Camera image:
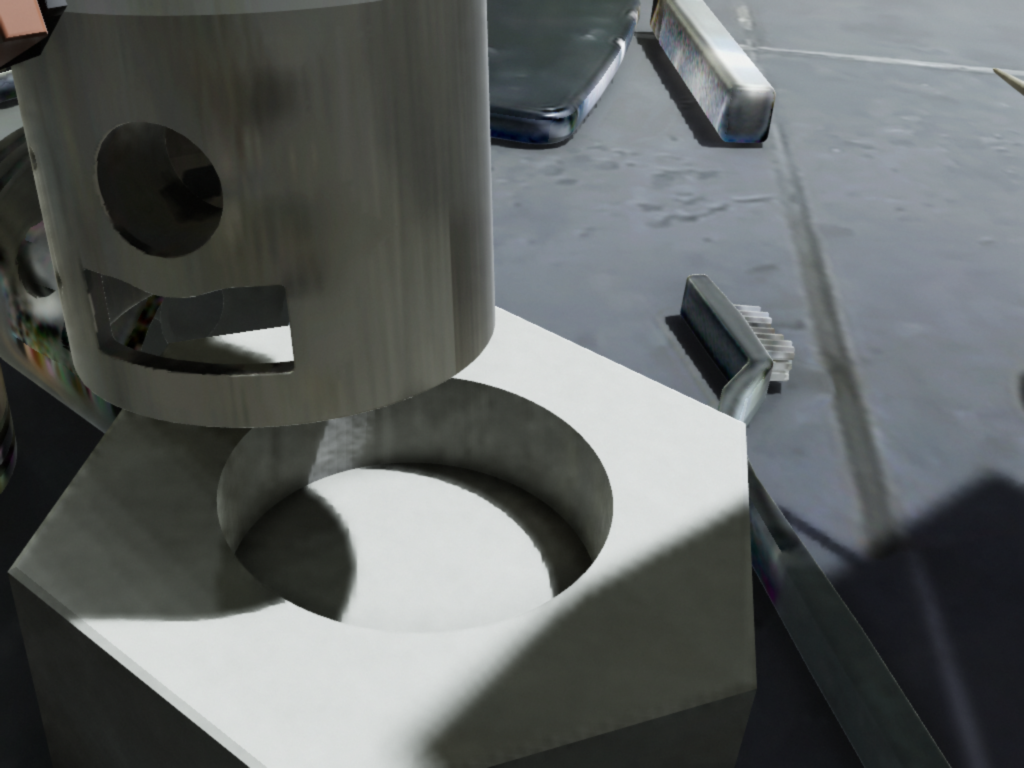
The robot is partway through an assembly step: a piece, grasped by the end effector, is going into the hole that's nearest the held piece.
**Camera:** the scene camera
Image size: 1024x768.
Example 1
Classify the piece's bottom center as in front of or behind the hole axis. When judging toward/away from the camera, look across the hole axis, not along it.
Behind
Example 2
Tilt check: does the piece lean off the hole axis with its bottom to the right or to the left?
Right
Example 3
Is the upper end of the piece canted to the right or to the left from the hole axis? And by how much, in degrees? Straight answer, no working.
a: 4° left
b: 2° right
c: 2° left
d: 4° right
a
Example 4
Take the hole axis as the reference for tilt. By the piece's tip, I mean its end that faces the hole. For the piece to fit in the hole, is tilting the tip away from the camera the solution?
Yes
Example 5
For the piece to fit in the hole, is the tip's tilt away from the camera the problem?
No
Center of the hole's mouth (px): (418, 486)
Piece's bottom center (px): (289, 327)
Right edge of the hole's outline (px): (610, 483)
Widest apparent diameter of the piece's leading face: 424 px
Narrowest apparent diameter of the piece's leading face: 171 px
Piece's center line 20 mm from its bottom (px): (273, 187)
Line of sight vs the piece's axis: 66°
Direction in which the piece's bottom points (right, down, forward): [0.02, 0.89, 0.46]
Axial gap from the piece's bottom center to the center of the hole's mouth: 24.2 mm
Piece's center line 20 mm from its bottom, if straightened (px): (284, 196)
